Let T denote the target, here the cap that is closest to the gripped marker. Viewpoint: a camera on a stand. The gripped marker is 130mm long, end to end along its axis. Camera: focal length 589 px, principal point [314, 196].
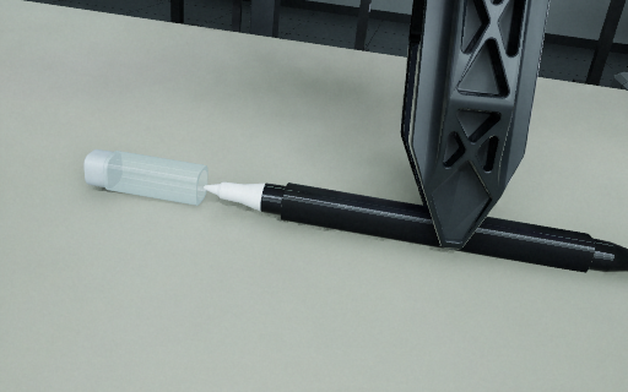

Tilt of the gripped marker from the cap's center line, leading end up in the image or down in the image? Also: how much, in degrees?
0°
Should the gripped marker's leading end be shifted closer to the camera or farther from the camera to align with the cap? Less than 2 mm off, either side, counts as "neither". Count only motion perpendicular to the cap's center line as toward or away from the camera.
neither
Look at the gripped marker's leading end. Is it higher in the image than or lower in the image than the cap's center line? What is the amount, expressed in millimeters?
Lower, 0.4 mm
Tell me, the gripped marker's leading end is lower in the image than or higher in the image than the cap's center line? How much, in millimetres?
Lower, 0.4 mm
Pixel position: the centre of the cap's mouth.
[202, 185]
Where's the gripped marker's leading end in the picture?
[203, 187]
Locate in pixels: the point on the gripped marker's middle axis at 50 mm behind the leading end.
[378, 217]
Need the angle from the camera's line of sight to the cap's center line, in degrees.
74°
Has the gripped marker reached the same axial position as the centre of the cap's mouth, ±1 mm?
Yes
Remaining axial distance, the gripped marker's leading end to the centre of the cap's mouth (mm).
0.5 mm
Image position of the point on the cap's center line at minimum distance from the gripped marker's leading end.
[203, 185]
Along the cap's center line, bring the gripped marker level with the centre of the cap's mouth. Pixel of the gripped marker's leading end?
[202, 186]
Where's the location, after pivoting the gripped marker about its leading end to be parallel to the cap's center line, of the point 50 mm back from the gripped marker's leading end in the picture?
[378, 216]
